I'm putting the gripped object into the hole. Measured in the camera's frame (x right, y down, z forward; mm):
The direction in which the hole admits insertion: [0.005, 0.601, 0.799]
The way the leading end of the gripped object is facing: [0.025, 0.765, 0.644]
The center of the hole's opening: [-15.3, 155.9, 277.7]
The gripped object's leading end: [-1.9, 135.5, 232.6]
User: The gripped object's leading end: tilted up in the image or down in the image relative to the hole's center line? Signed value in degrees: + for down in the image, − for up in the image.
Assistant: 13
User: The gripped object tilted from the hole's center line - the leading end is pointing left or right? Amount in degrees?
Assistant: Right, 1°
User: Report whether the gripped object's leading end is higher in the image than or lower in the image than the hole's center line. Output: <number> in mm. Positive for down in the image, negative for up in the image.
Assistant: 10.8
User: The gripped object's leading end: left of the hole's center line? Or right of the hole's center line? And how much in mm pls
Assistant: Right, 13.7 mm
